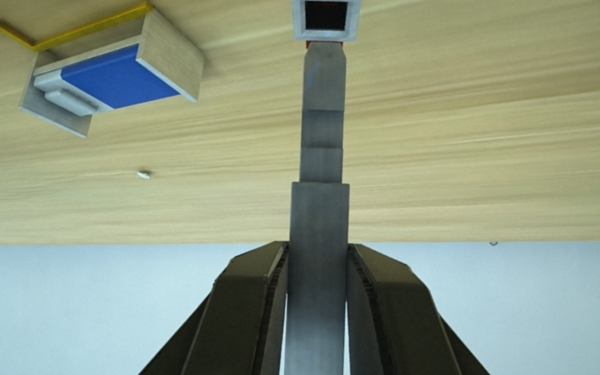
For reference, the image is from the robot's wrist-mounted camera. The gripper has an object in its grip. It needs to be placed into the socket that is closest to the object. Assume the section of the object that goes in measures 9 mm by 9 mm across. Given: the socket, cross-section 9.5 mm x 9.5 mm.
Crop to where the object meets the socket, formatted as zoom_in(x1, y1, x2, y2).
zoom_in(180, 0, 420, 240)
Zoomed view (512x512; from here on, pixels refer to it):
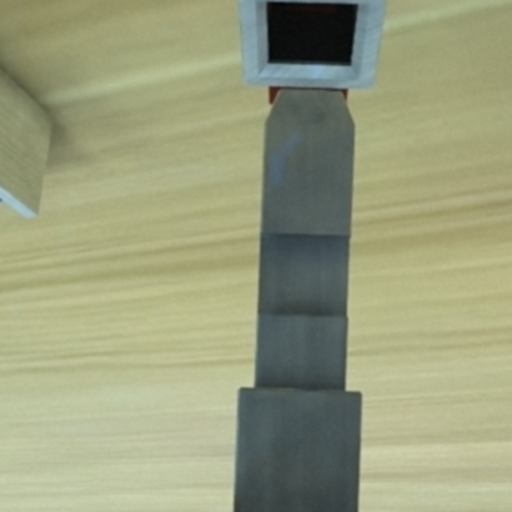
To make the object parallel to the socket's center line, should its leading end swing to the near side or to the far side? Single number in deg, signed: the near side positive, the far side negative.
-16
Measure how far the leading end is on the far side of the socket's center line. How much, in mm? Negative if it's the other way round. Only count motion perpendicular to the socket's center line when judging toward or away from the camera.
0.0
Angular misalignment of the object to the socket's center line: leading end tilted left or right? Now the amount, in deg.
1° left
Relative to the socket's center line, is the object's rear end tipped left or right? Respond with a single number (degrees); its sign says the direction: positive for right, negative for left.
1
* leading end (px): (309, 100)
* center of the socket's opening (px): (310, 42)
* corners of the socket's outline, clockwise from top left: (261, 4), (362, 7), (354, 76), (263, 73)
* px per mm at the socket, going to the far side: 6.7
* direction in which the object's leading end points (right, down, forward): [0.04, -1.00, 0.03]
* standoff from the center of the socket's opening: 7.3 mm
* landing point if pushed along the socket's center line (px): (312, 42)
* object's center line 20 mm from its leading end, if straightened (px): (300, 274)
